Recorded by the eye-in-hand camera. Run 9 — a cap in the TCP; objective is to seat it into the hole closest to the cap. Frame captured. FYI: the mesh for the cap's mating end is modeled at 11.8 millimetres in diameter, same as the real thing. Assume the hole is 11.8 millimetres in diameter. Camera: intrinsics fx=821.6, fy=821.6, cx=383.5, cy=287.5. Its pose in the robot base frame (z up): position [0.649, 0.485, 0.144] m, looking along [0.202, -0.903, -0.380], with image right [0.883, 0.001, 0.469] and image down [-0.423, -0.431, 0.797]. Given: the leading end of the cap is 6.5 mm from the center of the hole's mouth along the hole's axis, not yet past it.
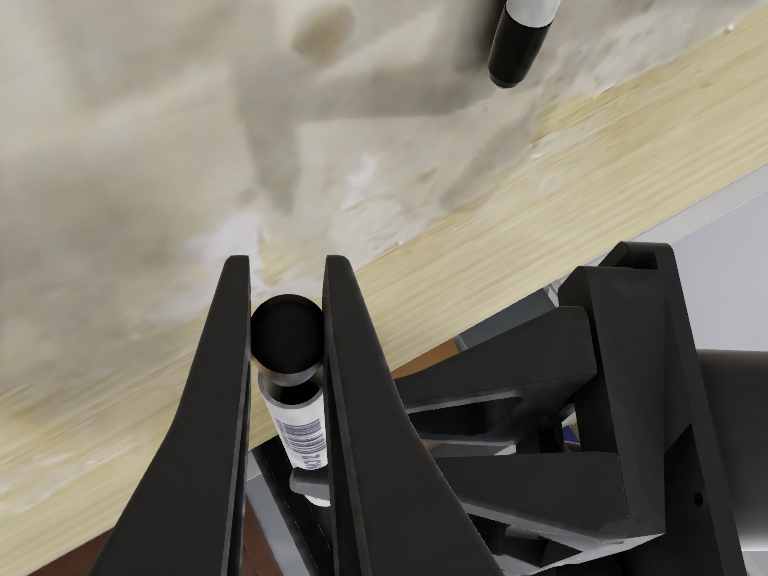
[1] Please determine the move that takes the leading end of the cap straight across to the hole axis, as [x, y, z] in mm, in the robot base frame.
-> [-0.4, 0.0, 1.5]
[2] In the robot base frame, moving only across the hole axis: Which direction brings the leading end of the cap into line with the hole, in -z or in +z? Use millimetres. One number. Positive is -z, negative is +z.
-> -1
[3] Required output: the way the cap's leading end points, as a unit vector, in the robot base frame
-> [0.00, -0.97, -0.23]
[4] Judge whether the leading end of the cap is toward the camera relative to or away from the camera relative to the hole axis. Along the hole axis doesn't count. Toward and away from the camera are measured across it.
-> Away
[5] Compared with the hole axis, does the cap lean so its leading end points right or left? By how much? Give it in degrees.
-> 2° left
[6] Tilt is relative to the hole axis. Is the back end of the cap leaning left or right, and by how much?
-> Right, 2°
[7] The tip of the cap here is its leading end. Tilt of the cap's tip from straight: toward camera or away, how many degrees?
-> Away, 13°
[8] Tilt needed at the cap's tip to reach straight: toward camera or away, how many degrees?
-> Toward, 13°
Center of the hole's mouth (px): (293, 375)
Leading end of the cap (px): (288, 356)
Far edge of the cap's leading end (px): (280, 326)
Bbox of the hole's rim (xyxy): [262, 346, 323, 404]
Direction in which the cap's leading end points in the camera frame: [-0.11, 0.24, 0.96]
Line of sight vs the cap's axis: 9°
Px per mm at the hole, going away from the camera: 4.8
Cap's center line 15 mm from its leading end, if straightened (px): (279, 325)
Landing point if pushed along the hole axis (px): (292, 367)
